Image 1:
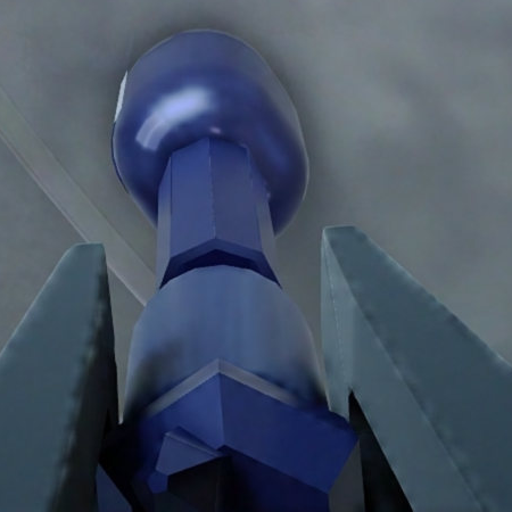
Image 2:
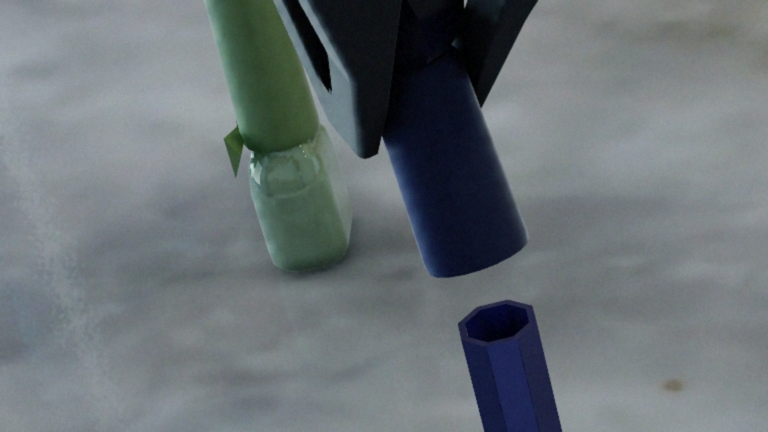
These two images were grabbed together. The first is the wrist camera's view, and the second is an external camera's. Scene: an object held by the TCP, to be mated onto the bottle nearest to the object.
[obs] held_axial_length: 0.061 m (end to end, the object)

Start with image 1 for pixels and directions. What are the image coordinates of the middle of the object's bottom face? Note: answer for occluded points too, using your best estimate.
(221, 354)

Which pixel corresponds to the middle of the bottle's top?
(219, 296)

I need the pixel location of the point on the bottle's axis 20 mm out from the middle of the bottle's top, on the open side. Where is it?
(222, 379)

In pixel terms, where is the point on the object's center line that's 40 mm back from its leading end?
(229, 480)

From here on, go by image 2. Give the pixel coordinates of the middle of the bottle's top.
(496, 322)

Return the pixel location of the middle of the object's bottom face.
(477, 254)

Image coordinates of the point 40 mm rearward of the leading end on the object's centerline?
(409, 61)

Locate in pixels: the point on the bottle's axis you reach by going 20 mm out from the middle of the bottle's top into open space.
(474, 235)

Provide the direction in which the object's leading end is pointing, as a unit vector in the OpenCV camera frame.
[0.33, 0.91, 0.26]

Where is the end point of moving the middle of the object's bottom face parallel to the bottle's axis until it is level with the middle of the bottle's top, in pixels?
(495, 321)

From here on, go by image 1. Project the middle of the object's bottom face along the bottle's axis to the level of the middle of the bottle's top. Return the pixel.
(219, 292)

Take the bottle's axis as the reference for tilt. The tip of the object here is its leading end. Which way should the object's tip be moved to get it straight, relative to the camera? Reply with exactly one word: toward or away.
toward

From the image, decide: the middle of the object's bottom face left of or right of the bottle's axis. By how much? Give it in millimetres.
0.0 mm

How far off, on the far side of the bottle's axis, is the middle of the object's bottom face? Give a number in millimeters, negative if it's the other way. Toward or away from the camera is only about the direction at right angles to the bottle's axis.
-0.5

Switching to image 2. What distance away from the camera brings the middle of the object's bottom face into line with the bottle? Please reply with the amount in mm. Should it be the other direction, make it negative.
-0.5

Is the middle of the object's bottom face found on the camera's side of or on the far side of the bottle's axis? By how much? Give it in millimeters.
Far side, 0.5 mm

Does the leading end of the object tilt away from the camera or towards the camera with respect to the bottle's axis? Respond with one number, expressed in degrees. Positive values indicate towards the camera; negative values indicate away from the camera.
13.7
